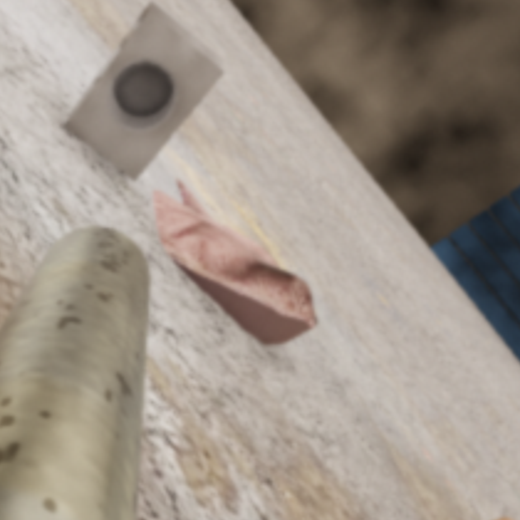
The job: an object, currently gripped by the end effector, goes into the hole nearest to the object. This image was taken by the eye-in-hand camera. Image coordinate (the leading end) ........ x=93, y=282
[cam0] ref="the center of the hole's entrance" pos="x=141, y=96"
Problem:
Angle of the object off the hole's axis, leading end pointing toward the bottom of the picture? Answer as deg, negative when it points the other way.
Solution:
8.6

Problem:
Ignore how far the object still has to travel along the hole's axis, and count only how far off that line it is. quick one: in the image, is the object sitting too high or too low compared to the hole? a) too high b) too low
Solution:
b
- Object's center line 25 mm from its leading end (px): x=86, y=303

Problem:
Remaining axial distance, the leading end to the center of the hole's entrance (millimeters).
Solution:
Can't tell exactly from nearly end-on: roughly 223 to 277 mm. A side view would help.
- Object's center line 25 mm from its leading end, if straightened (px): x=86, y=315
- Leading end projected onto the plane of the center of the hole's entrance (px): x=132, y=104
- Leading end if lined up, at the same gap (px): x=110, y=269
